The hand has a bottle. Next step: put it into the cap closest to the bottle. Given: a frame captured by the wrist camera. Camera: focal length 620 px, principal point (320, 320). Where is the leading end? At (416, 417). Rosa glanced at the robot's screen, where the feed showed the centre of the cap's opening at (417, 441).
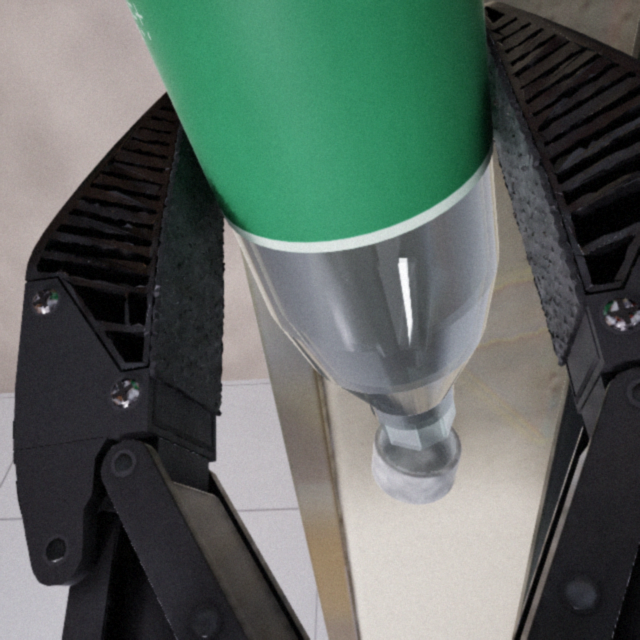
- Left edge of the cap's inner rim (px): (380, 434)
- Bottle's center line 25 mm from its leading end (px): (403, 367)
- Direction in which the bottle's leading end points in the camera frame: [0.25, 0.68, 0.69]
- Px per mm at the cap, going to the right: 3.1

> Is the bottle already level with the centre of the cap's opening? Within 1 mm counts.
No
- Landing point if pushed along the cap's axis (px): (411, 451)

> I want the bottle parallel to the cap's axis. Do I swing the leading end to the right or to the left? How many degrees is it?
13.4° left

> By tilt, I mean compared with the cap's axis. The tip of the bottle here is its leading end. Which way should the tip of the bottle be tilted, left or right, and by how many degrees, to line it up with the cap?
Left, 13.4 degrees

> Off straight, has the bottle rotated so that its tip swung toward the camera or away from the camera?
Away from the camera

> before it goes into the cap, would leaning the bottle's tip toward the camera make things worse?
no

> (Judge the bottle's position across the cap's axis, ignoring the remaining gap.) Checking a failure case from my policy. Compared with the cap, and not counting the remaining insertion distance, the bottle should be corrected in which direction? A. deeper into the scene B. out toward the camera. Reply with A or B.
A

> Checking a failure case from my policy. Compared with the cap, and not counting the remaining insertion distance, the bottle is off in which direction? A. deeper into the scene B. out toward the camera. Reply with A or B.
B
